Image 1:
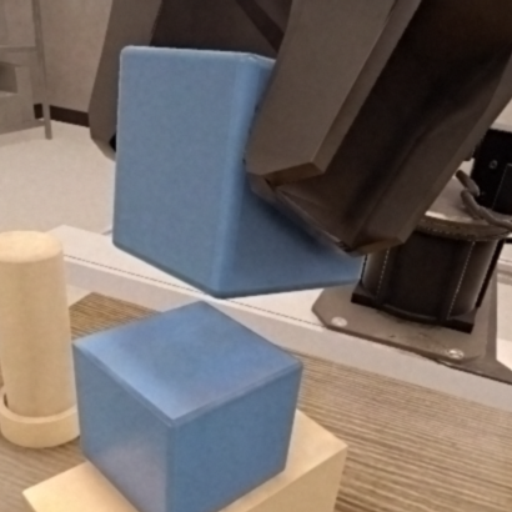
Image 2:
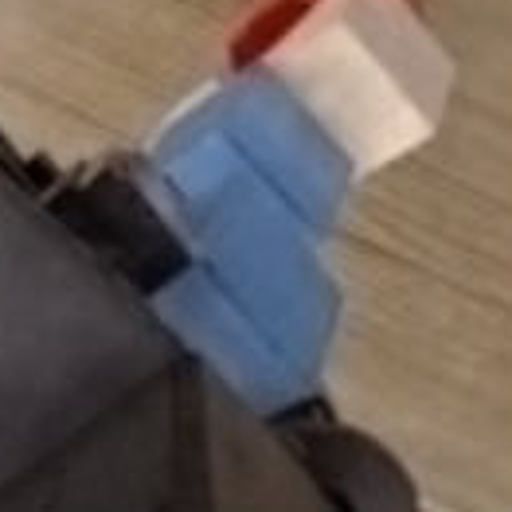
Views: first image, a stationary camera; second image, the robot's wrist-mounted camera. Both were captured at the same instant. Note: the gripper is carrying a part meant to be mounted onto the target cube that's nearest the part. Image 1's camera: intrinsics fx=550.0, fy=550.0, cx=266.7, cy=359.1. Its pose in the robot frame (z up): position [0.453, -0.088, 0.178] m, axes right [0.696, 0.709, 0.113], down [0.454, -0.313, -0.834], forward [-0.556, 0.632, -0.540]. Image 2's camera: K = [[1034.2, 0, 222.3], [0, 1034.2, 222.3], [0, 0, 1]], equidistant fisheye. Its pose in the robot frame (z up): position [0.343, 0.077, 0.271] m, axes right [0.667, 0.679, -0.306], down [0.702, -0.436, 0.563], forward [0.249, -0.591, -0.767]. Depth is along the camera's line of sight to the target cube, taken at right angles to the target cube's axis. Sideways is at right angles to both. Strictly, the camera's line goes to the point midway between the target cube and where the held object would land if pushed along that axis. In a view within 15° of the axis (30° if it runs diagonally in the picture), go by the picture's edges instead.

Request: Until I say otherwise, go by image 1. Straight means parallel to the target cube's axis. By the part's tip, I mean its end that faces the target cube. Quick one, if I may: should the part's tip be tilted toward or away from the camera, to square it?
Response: Away
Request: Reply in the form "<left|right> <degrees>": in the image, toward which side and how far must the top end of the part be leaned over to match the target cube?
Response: left 3.1
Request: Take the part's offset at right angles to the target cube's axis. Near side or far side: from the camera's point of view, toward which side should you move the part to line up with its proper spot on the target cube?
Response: Near side
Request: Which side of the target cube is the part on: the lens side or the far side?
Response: the far side
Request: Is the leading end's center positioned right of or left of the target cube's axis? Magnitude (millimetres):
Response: 7.1 mm right
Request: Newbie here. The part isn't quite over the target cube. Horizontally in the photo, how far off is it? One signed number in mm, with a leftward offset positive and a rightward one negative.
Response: -7.1 mm
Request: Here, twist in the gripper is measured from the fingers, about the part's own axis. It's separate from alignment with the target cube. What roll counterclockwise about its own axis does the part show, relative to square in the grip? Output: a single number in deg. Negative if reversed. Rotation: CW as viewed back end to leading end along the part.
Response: -0.4
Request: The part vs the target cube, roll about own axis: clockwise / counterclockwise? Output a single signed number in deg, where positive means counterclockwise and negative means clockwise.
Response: -2.8
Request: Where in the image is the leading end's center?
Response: x=236, y=266
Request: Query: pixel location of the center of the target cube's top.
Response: x=189, y=350
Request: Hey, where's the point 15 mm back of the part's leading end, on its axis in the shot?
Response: x=249, y=171
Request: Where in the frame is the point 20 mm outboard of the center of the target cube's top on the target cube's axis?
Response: x=193, y=243
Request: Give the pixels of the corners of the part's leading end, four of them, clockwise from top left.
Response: x=107, y=246, x=249, y=242, x=362, y=286, x=217, y=304
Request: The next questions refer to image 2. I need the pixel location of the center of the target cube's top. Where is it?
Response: x=217, y=220
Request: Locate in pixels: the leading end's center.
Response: x=226, y=273
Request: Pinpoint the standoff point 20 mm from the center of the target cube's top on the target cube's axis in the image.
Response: x=180, y=287
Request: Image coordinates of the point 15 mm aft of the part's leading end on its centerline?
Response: x=202, y=318
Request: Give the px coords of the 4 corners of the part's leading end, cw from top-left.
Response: x=109, y=249, x=244, y=160, x=350, y=298, x=211, y=373
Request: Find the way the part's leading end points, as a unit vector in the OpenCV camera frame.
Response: [0.26, -0.43, 0.86]
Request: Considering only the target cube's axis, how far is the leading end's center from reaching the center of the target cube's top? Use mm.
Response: 16.1 mm
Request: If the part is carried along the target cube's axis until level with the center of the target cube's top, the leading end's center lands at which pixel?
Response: x=254, y=220
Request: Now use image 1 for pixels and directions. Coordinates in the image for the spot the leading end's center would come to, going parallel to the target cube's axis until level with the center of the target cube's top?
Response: x=229, y=349
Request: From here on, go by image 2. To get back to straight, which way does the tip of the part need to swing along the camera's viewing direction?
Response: Toward the camera
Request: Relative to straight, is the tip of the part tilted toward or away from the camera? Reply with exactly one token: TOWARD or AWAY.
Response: AWAY
